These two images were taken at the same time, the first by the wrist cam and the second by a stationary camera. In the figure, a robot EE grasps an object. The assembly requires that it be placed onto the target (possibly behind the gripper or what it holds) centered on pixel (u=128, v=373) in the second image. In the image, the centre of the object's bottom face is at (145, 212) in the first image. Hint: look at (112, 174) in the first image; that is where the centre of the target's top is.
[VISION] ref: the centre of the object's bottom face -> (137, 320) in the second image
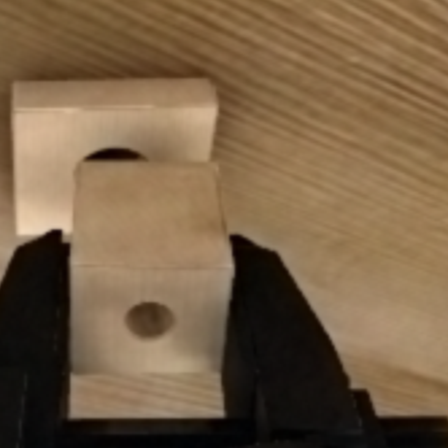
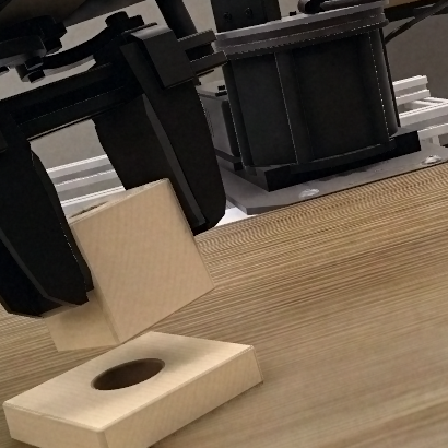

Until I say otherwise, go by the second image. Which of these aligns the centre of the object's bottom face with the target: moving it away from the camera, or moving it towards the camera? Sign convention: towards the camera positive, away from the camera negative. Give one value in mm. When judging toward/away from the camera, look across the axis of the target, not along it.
3.5

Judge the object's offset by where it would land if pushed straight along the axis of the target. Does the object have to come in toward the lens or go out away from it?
in

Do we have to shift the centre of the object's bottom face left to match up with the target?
Yes

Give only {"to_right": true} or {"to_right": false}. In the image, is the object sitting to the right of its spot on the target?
{"to_right": true}

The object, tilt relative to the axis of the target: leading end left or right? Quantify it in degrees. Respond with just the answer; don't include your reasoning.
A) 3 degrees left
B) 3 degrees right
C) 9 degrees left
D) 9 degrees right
D

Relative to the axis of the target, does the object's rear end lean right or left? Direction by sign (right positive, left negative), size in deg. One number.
-9

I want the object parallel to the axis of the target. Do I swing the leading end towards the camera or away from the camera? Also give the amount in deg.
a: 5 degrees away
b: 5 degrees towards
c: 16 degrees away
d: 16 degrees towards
a

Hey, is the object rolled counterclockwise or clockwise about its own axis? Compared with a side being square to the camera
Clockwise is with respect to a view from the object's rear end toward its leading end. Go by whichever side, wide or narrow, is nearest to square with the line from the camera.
Counterclockwise
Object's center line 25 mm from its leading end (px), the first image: (148, 303)
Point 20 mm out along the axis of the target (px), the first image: (119, 248)
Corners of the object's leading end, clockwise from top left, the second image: (56, 353), (151, 298), (218, 287), (120, 346)
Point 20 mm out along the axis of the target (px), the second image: (106, 295)
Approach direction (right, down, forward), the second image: [0.21, 0.96, 0.19]
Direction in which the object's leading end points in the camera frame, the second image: [0.38, 0.92, 0.13]
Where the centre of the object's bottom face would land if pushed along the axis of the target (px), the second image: (148, 363)
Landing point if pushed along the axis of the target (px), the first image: (140, 172)
